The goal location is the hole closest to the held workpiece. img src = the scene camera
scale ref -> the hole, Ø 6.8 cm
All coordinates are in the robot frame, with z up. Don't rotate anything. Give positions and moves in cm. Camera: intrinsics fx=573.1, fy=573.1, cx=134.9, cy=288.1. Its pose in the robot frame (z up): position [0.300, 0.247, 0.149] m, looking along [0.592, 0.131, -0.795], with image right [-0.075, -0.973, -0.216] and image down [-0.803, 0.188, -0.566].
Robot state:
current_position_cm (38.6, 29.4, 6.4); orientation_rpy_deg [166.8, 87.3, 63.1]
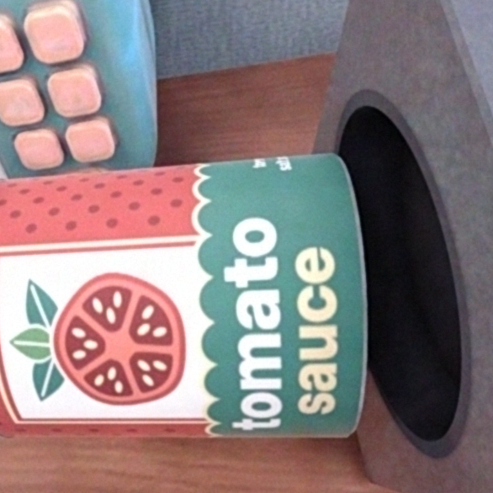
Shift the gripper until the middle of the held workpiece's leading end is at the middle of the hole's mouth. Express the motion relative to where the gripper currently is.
(-0.6, -0.7, 1.4)
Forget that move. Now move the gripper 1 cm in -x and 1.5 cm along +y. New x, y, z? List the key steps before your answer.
Now at (38.6, 29.4, 6.4)
Move by (-1.0, 1.5, 0.0)
x: 38.6 - 1.0 = 37.6
y: 29.4 + 1.5 = 30.9
z: 6.4 + 0.0 = 6.4
Answer: (37.6, 30.9, 6.4)
